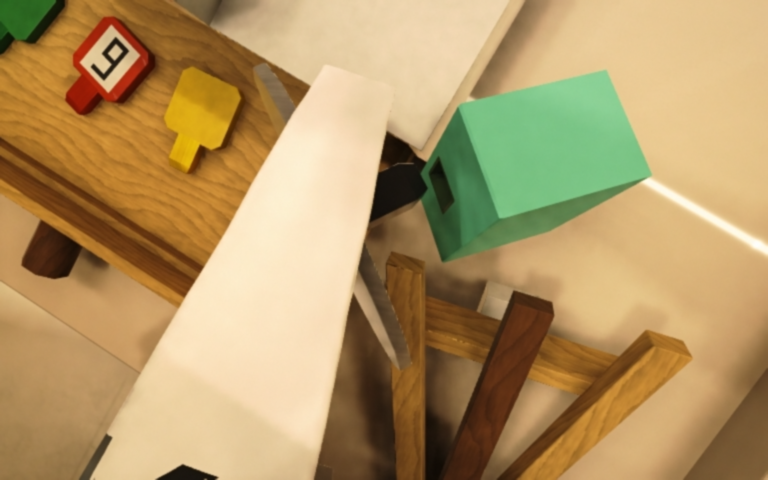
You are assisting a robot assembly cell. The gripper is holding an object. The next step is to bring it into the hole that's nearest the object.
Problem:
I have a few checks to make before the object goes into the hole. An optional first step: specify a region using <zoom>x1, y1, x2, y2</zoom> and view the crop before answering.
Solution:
<zoom>320, 60, 480, 220</zoom>
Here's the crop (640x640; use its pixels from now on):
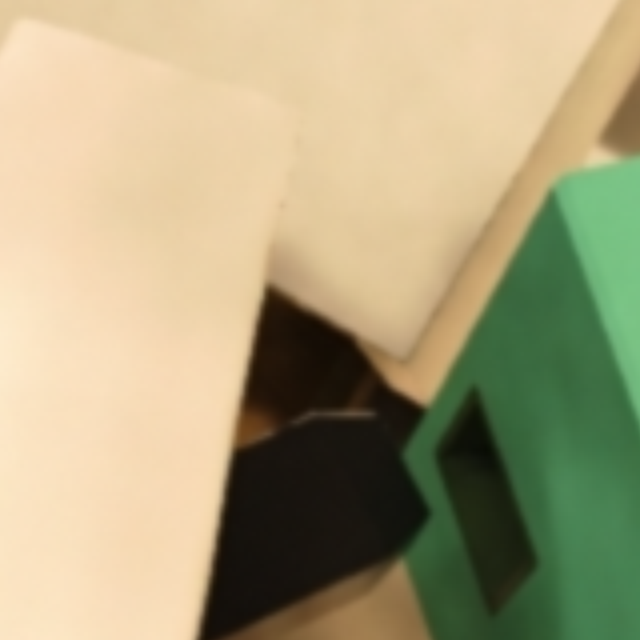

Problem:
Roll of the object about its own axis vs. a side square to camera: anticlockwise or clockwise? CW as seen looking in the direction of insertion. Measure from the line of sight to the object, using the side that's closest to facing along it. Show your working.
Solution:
Across its leading end, its midline runs from (369, 422) to (429, 535)
Square to the camera, that would run from (371, 419) to (426, 537)
So it's rolled about 11° anticlockwise
So: anticlockwise

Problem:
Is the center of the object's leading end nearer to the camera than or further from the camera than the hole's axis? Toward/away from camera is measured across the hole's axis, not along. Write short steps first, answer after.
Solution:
Leading end at (398, 478), hole at (483, 505)
Gap along the axis ≈ 6.6 mm
Pushed straight in, it lands at (496, 453)
Its miss has a component of 25.1 px nearer to the camera
Scale that way ≈ 5.12 px/mm
Offset = 25.1 / 5.12 = 4.9 mm
So: nearer

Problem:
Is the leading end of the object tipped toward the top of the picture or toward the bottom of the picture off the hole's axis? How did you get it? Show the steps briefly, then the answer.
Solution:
Leading end at (398, 478)
10 mm back along its center line: (256, 547)
If it were straight, that would be at (247, 518)
The difference has a component of 30.0 px toward the bottom of the picture
At about 16.31 px/mm, that's 30.0 / 16.31 = 1.8 mm
Its rear end leans asin(1.8 / 10) = 10° that way, so its leading end points toward the top of the picture
So: up

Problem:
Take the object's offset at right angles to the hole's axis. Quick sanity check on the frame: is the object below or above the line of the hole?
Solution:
Above

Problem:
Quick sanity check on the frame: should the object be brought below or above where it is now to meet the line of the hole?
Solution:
Below

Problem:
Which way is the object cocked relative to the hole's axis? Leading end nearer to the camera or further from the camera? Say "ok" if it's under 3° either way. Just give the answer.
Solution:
ok

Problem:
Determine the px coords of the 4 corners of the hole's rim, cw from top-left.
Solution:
(476, 400), (530, 555), (489, 603), (440, 460)

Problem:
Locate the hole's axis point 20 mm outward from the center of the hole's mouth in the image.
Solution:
(192, 582)

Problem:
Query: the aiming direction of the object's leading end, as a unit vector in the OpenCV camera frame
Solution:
[0.89, -0.44, 0.14]

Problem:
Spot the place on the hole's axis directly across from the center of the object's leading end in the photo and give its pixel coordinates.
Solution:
(389, 530)
